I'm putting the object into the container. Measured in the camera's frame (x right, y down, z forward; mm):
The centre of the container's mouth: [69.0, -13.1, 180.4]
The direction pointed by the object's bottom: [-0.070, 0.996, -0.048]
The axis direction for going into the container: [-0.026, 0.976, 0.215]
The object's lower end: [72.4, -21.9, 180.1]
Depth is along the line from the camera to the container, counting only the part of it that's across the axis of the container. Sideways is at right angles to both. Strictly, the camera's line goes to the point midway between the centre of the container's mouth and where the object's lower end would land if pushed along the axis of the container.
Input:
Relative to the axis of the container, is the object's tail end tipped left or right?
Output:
left
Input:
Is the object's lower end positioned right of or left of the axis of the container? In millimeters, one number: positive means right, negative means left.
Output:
2.4
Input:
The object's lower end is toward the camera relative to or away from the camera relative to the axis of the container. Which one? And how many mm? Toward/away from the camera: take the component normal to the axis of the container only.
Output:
away, 2.7 mm
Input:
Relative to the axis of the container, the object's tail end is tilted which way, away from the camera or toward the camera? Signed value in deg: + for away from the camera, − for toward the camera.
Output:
15
